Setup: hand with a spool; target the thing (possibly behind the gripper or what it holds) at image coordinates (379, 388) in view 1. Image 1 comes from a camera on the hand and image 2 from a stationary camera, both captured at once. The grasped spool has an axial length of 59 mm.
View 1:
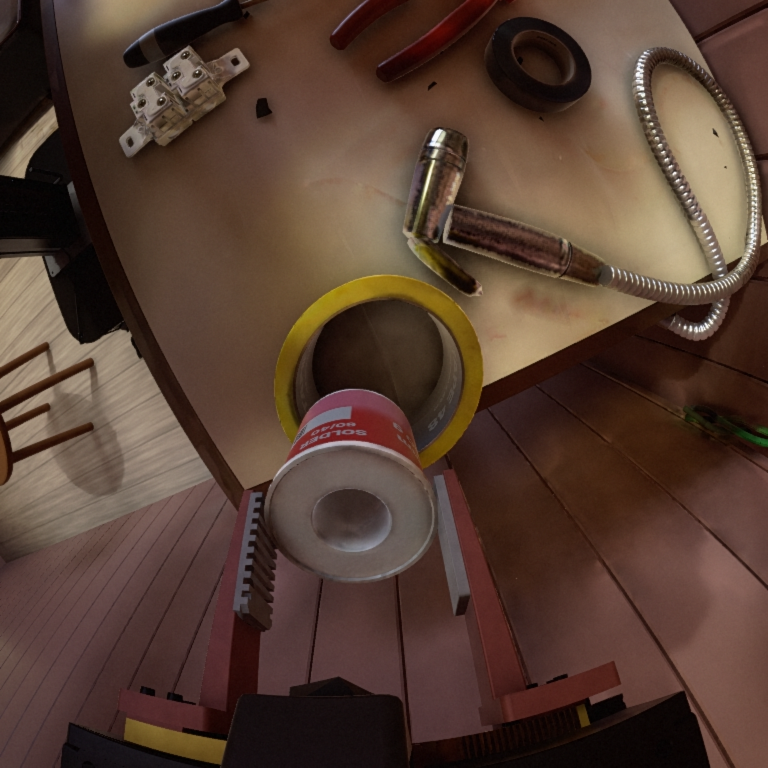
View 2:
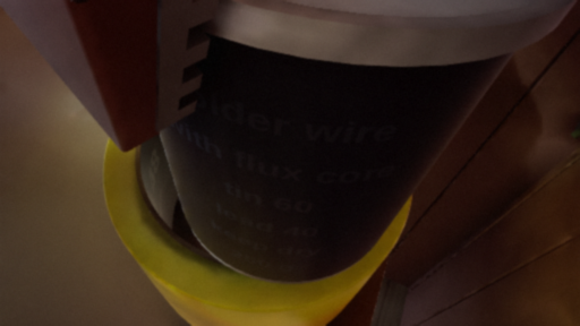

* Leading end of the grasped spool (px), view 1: [355, 443]
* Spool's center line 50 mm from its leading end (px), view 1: [351, 508]
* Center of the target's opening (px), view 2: [265, 138]
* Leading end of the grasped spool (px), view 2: [287, 181]
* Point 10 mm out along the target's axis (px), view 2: [265, 116]
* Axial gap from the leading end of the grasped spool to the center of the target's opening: 11.9 mm
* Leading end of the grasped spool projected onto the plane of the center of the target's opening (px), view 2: [284, 204]
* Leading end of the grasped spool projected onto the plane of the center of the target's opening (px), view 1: [356, 432]

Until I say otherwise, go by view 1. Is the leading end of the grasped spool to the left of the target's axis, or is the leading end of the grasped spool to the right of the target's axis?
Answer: Left

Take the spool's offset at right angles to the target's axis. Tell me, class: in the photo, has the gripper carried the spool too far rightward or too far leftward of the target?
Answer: It has carried it too far leftward.

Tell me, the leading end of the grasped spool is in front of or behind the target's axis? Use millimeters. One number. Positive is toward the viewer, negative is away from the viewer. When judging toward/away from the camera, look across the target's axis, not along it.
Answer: -22.6

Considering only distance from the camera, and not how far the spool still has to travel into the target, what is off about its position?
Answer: It is too far from the camera

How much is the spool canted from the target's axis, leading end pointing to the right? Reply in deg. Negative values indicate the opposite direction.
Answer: -1

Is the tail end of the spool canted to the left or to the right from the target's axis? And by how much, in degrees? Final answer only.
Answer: Right, 1°
